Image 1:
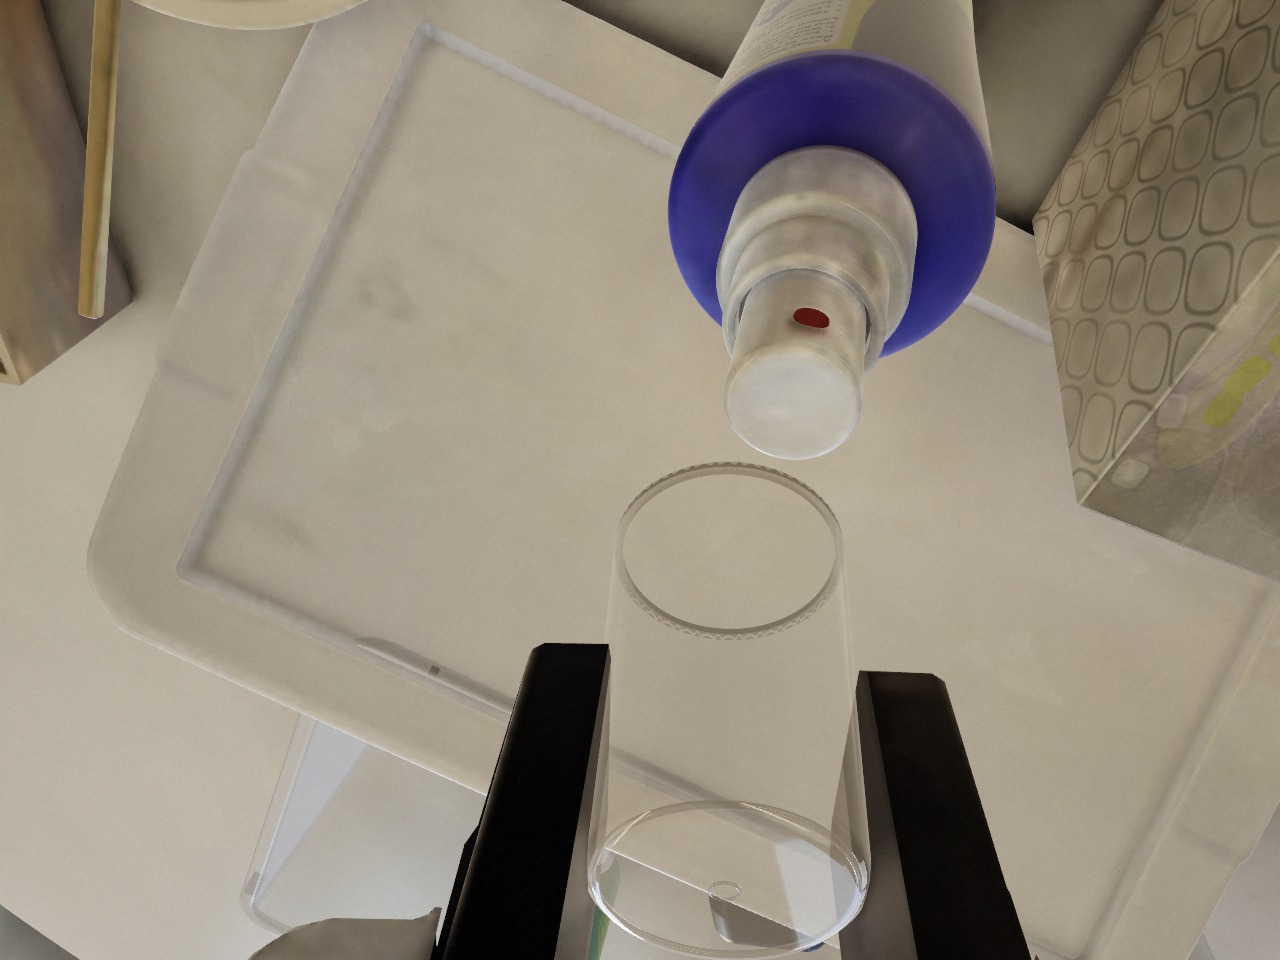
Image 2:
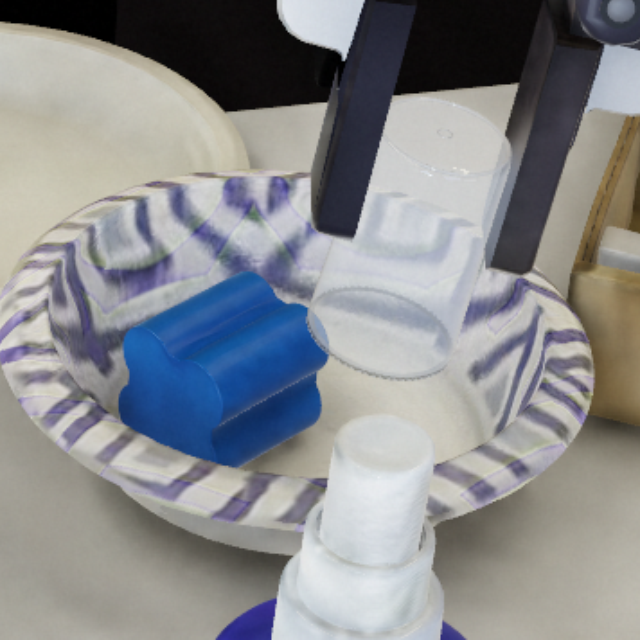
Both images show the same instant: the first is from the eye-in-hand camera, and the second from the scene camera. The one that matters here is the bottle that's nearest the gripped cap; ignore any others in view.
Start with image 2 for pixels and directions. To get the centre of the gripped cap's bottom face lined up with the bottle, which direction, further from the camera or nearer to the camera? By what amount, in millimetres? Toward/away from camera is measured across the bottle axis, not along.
3.6 mm further
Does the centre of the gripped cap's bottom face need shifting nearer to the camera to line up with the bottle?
no
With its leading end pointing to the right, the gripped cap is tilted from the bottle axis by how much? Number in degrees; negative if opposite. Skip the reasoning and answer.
-8.6
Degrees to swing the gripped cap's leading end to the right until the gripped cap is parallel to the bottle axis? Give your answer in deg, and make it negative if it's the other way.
8.6
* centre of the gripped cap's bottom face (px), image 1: (728, 553)
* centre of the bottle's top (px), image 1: (790, 407)
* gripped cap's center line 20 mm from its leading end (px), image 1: (726, 708)
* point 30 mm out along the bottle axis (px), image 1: (755, 578)
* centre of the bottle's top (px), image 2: (385, 442)
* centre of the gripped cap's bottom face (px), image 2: (380, 333)
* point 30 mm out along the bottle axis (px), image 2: (407, 286)
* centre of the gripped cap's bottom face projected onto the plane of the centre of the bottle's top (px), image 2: (364, 453)
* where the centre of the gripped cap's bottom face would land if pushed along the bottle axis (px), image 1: (758, 427)
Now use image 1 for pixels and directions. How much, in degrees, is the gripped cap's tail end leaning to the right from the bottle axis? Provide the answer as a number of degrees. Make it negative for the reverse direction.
8.6
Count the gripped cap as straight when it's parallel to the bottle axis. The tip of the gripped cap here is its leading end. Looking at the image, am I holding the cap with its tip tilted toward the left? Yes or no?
Yes
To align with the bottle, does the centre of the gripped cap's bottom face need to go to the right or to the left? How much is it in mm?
3.0 mm right
